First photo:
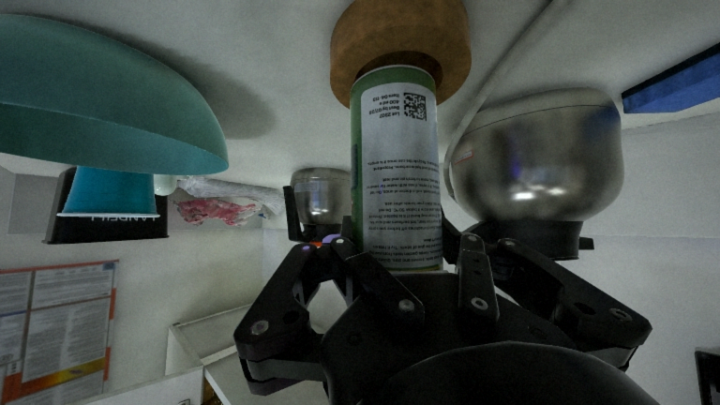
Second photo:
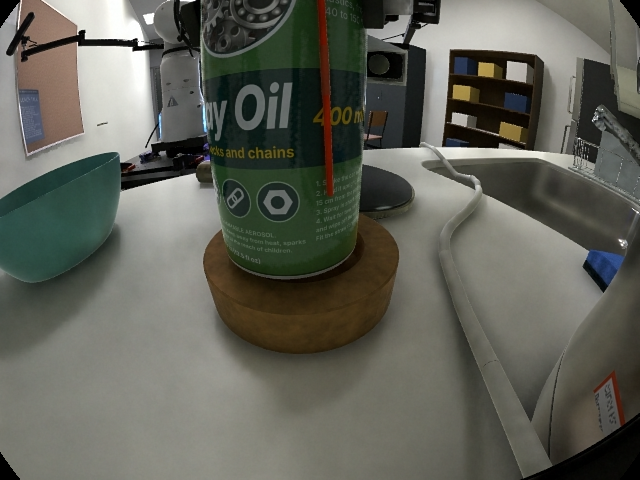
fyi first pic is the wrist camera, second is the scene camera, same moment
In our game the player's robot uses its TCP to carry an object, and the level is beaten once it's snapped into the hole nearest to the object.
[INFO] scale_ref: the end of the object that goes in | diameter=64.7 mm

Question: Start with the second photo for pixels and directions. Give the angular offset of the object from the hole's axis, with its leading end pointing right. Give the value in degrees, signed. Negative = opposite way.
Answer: 0

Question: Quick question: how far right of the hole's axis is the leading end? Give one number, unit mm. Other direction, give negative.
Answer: -4.7

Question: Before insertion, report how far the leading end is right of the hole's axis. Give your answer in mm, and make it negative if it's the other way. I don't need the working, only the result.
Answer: -4.7

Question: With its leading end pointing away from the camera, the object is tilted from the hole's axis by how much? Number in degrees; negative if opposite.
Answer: 1

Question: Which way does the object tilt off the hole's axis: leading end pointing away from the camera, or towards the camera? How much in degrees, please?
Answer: Away, 1°
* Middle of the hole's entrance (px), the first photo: [396, 86]
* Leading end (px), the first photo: [391, 93]
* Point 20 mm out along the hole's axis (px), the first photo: [397, 111]
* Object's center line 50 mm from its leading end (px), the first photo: [392, 155]
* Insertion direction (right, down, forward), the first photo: [-0.01, -1.00, 0.09]
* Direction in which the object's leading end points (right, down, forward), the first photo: [-0.01, -1.00, 0.08]
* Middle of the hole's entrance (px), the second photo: [300, 241]
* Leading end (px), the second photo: [290, 239]
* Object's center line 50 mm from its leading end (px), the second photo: [285, 138]
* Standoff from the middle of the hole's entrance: 3.1 mm
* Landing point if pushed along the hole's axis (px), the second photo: [291, 244]
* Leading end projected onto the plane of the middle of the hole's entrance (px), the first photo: [391, 89]

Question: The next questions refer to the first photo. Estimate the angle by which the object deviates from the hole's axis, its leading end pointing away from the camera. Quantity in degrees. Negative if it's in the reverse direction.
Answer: -1

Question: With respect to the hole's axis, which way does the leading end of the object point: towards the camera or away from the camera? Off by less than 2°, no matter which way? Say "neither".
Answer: neither
